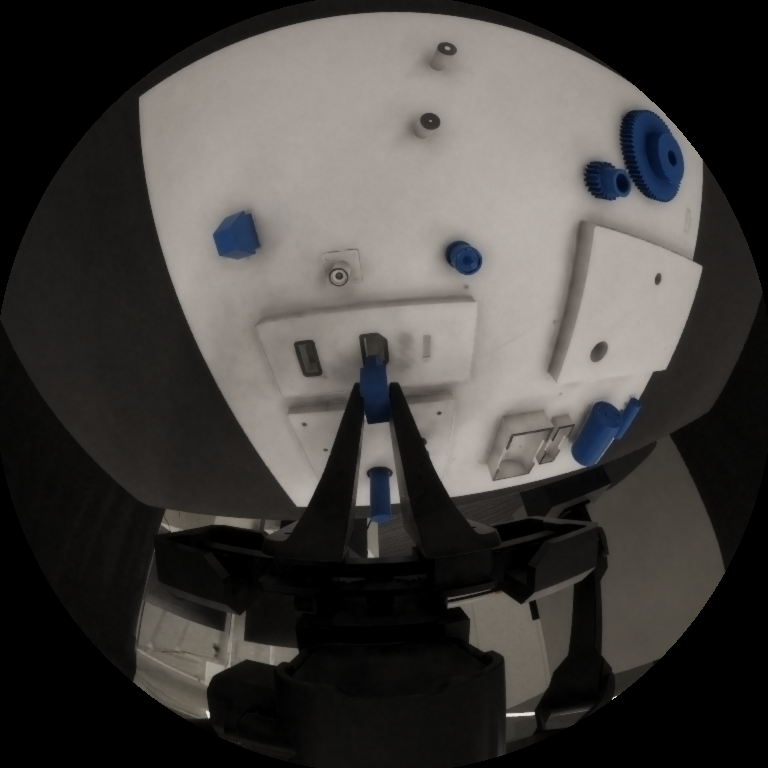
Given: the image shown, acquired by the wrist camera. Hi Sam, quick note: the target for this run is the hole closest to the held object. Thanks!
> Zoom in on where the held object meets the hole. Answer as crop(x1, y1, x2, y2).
crop(320, 310, 420, 410)
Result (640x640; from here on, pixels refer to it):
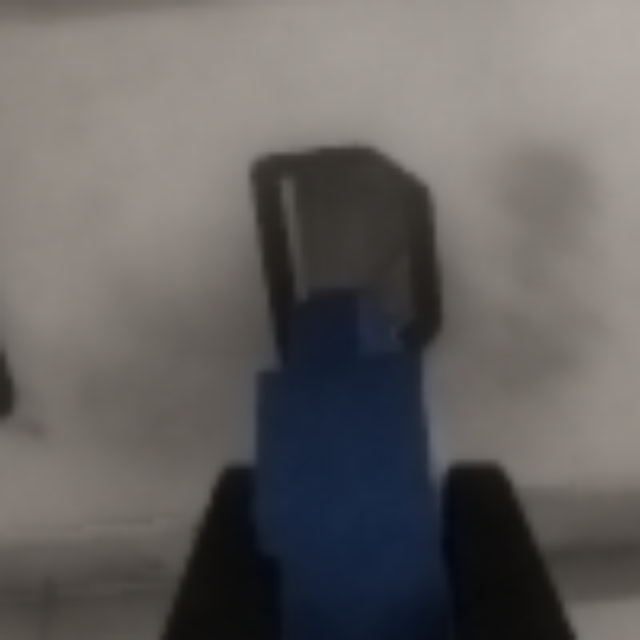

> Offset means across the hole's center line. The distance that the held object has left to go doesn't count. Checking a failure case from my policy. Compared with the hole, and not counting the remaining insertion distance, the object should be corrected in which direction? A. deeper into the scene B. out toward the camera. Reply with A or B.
B

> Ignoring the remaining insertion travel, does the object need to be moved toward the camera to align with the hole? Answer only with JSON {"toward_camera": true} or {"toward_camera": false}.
{"toward_camera": true}

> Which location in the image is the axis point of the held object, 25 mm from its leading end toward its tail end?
(365,598)

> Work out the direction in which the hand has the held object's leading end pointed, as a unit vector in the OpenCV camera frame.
[-0.05, -0.63, 0.78]

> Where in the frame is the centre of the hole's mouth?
(351,268)

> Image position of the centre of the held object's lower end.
(355,386)

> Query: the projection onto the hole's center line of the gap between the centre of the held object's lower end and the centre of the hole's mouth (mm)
8.6 mm

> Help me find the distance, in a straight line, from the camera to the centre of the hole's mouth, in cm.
14.3 cm

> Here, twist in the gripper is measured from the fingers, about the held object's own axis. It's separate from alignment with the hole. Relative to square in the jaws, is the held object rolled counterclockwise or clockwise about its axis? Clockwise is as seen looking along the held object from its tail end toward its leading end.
counterclockwise

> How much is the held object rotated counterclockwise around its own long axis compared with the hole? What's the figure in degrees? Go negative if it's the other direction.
+1

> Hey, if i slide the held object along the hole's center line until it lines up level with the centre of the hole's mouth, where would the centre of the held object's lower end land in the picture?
(353,327)
